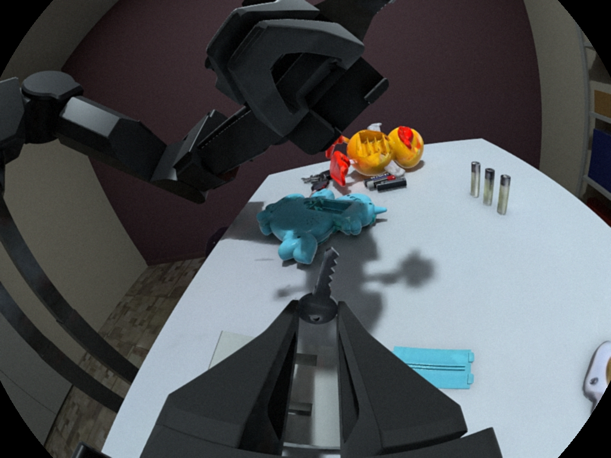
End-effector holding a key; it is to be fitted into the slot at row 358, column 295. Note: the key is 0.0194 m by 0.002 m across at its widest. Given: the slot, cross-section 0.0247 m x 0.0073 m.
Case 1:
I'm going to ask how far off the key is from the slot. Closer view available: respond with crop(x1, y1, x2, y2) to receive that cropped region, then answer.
crop(230, 220, 440, 430)
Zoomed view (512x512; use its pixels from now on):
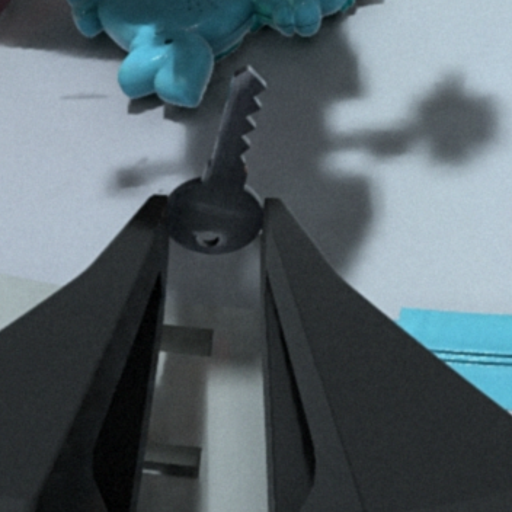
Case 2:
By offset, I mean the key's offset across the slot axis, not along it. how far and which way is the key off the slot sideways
8 mm right
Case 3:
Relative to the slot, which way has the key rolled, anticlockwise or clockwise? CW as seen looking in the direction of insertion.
Anticlockwise
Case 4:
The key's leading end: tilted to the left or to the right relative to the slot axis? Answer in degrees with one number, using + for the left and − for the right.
+6
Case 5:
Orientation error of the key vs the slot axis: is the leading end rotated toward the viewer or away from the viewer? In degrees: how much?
14° toward
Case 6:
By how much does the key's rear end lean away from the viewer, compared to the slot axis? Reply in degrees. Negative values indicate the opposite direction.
+14
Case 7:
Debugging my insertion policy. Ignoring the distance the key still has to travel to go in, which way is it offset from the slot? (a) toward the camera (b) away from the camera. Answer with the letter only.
b
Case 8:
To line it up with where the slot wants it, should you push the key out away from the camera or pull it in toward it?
Pull in
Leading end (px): [204, 250]
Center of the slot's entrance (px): [159, 337]
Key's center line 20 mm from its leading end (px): [224, 174]
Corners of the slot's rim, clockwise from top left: [110, 316], [213, 329], [211, 356], [105, 343]
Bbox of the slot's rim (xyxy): [105, 316, 213, 356]
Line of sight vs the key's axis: 46°
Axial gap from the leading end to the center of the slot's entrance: 29 mm
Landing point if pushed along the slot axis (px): [196, 310]
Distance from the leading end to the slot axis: 11 mm
